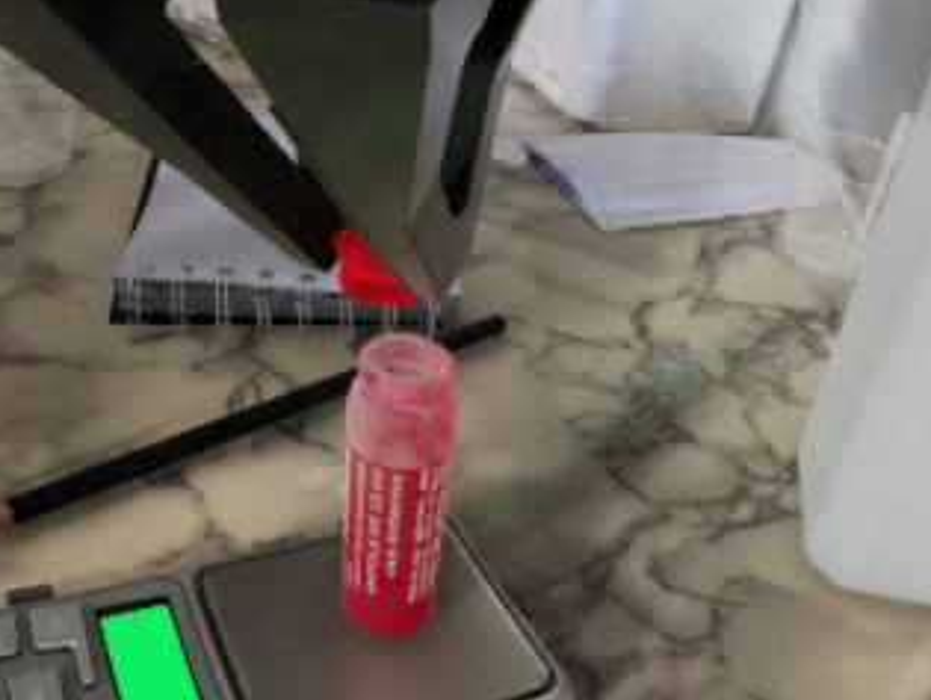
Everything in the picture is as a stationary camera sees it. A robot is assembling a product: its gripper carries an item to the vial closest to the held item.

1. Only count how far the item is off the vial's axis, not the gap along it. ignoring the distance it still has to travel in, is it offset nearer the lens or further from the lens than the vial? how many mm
further from the lens, 10 mm
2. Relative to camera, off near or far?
Far
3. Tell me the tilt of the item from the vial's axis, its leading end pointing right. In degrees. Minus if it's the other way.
3
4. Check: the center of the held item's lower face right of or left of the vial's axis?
Left
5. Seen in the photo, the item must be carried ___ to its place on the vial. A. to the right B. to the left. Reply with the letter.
A
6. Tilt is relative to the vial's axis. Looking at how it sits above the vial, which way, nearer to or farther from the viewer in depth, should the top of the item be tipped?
Toward the viewer
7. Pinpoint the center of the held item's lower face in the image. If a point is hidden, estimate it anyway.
x=386, y=285
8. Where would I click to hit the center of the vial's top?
x=407, y=358
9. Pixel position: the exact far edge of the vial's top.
x=409, y=331
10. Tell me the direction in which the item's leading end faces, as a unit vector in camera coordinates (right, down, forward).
[-0.14, 0.92, 0.37]
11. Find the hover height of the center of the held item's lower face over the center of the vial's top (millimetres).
7
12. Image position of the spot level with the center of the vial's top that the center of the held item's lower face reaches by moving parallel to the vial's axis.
x=383, y=321
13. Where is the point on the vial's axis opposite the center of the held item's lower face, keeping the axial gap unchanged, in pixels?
x=411, y=321
